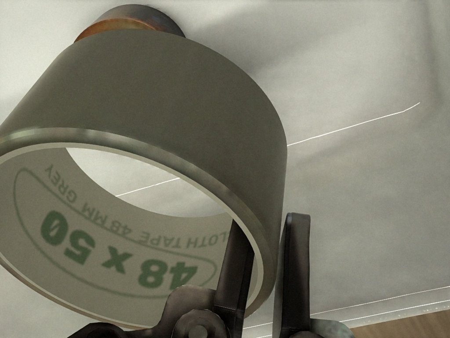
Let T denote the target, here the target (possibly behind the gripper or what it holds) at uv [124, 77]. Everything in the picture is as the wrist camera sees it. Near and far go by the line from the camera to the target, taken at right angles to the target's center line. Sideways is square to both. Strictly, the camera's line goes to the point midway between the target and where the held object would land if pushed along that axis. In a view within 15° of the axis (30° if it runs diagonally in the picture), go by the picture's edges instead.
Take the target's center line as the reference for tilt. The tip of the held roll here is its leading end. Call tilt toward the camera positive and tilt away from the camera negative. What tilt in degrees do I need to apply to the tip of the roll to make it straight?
-11°

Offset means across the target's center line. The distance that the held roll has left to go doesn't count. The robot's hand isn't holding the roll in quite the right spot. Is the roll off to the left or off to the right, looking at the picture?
It's off to the right.

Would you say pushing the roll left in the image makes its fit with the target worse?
No
